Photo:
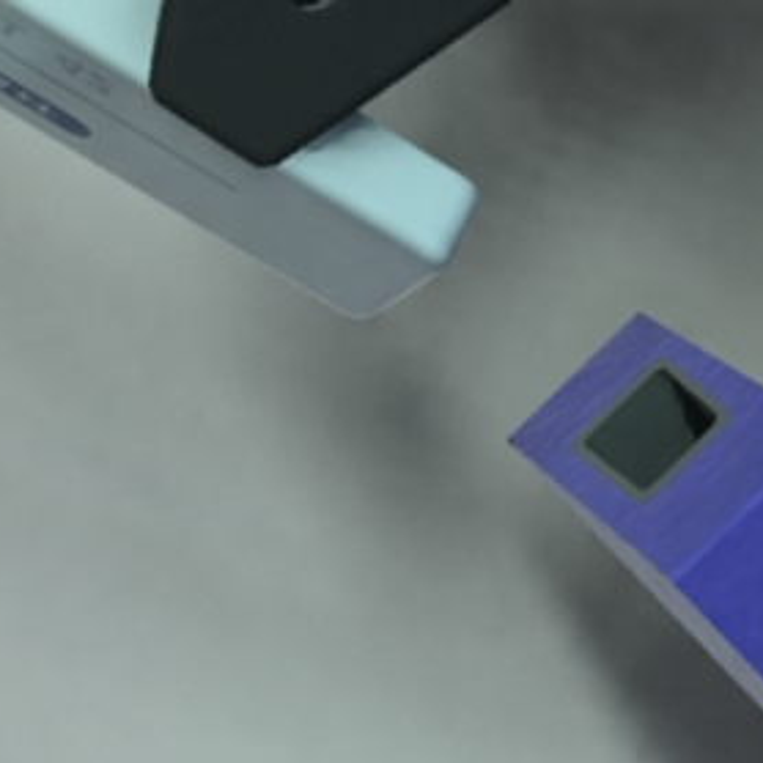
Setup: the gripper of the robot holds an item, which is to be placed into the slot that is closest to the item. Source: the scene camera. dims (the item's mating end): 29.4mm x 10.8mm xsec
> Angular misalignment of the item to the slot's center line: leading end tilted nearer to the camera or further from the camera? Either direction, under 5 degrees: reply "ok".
ok
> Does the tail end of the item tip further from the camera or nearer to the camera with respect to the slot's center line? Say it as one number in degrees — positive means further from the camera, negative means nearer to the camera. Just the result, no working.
-1
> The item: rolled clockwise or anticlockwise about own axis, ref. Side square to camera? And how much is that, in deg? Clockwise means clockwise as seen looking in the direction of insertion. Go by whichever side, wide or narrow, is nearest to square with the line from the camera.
anticlockwise, 20 degrees
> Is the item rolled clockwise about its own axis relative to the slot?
no
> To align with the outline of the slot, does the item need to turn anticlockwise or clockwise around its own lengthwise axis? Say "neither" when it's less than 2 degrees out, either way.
clockwise
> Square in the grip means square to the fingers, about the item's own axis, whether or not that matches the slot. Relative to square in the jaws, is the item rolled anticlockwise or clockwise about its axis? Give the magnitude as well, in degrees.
anticlockwise, 20 degrees
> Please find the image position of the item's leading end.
(430, 259)
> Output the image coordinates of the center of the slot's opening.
(652, 427)
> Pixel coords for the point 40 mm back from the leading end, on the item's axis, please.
(90, 52)
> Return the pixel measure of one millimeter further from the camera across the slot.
2.7
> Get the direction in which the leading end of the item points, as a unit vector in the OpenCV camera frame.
[0.84, 0.49, 0.23]
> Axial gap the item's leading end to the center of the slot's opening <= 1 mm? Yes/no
no
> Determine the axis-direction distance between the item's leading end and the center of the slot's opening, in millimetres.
28.7 mm
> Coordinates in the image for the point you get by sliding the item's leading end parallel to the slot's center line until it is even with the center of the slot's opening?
(618, 459)
